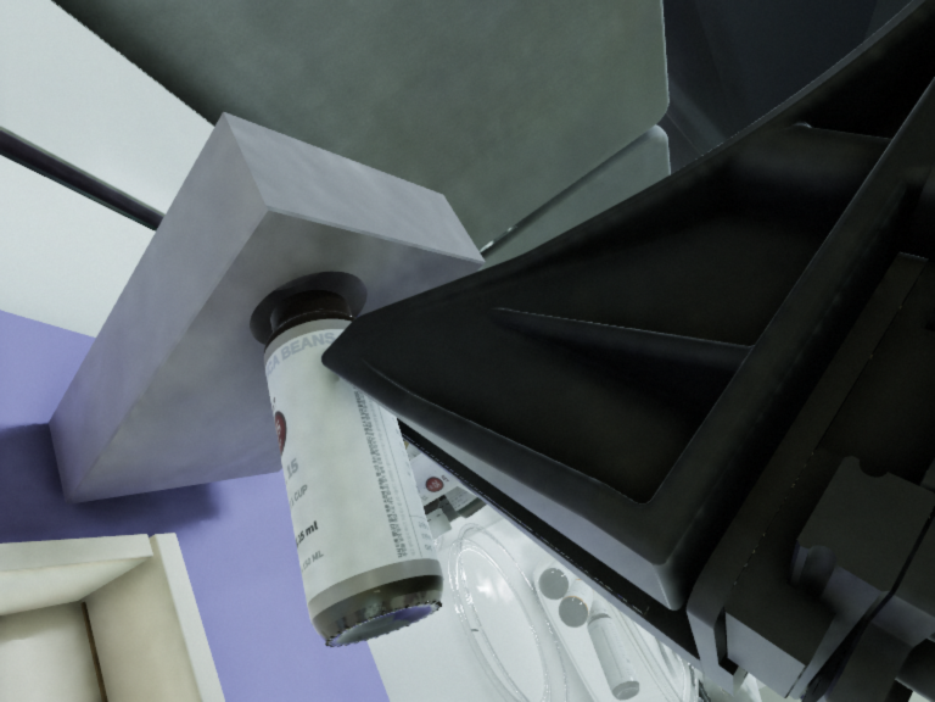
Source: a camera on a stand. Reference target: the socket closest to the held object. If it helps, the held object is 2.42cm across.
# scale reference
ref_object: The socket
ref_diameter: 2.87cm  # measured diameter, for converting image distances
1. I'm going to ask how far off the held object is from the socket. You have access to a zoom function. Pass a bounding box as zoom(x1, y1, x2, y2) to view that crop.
zoom(100, 110, 660, 670)
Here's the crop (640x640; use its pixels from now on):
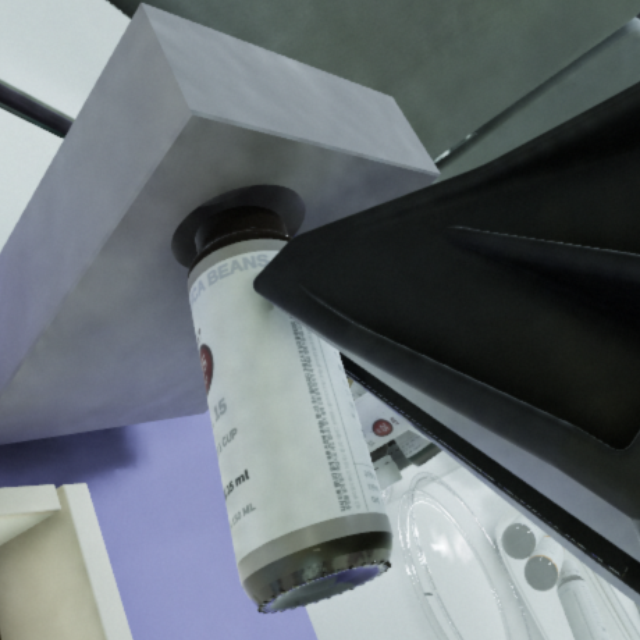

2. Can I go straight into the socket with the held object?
No. Swing the held object's tail end 8° right and 6° to the far side, pivoting on its leading end. Then guide it straight in.
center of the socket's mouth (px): (241, 230)
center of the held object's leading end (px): (241, 235)
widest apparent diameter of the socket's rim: 141 px
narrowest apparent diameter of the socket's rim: 76 px
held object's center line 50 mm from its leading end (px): (296, 464)
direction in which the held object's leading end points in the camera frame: [-0.32, -0.80, 0.51]
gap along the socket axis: 2.1 mm
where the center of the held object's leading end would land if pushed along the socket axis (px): (237, 227)
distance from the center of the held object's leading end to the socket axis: 1.6 mm
